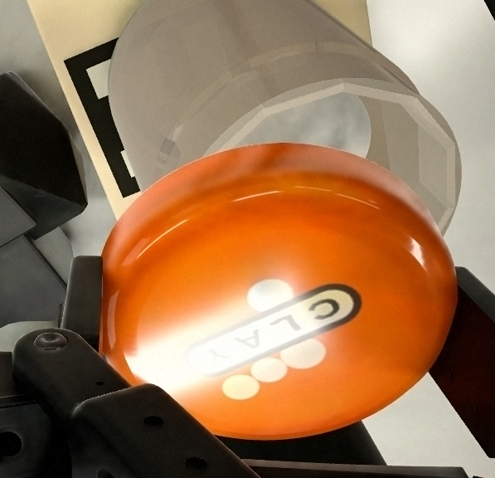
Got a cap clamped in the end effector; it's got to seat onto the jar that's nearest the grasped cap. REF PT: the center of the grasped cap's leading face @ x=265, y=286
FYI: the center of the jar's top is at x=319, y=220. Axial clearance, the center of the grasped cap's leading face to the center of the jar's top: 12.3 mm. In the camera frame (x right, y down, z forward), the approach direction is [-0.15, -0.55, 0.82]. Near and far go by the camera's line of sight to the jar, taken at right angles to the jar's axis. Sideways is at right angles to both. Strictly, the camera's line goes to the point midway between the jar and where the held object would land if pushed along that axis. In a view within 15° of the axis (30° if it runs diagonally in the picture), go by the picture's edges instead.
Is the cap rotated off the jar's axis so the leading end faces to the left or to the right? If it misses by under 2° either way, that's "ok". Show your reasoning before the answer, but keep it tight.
Leading end at x=265, y=286
10 mm back along its center line: x=270, y=318
If it were straight, that would be at x=281, y=316
The difference has a component of 10.1 px to the left
At about 4.92 px/mm, that's 10.1 / 4.92 = 2.1 mm
Its tail end leans asin(2.1 / 10) = 12° that way, so its leading end points to the right
Answer: Right
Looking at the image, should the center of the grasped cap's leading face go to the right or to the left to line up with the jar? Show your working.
Leading end at x=265, y=286, jar at x=319, y=220
Gap along the axis ≈ 12.3 mm
Pushed straight on, it lands at x=247, y=254
Its miss has a component of 79.0 px to the left
Scale that way ≈ 4.49 px/mm
Offset = 79.0 / 4.49 = 17.6 mm
Answer: Right
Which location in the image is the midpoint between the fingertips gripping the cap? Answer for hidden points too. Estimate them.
x=260, y=285
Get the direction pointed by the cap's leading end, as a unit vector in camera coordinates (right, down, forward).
[0.05, -0.61, 0.79]
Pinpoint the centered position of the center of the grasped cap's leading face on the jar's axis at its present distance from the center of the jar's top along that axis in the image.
x=341, y=251
